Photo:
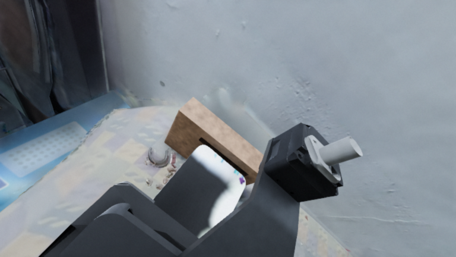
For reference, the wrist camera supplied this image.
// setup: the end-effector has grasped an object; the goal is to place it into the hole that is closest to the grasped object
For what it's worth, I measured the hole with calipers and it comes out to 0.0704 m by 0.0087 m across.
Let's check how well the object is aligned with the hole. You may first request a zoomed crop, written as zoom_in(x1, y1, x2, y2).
zoom_in(130, 117, 270, 257)
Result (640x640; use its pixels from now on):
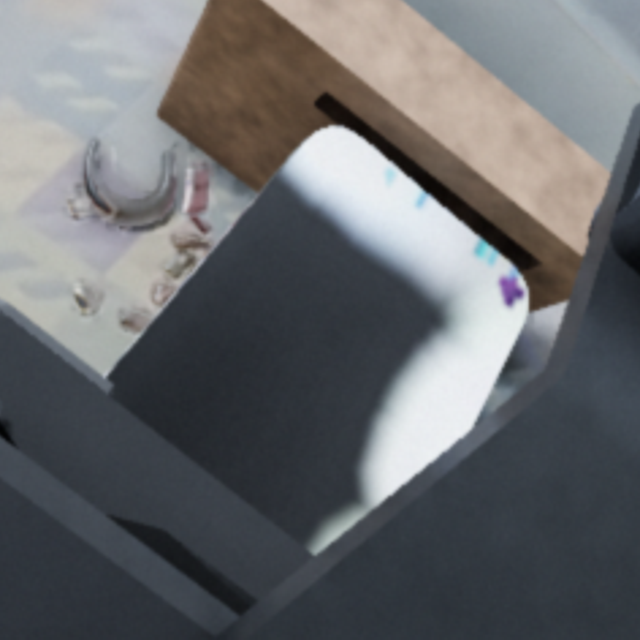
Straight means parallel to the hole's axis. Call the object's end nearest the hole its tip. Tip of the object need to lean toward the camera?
No
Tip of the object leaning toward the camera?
Yes
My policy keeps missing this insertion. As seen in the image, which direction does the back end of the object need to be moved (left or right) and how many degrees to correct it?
Right, 3.7 degrees
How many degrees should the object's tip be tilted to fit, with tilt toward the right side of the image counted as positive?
-3.7°
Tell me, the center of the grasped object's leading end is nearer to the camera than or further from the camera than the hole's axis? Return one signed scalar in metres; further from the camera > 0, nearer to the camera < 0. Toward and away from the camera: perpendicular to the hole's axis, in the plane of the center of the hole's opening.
0.0017
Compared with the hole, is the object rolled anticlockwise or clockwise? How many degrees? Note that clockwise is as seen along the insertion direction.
Clockwise, 0.3°
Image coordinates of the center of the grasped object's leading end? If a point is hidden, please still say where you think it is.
(432, 203)
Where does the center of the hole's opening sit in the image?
(428, 184)
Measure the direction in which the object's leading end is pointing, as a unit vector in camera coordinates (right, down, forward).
[0.50, -0.66, 0.55]
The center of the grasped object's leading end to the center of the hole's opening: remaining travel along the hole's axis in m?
0.0032 m
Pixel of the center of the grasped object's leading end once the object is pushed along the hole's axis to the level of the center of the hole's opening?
(437, 194)
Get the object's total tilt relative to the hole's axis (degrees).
7.4°
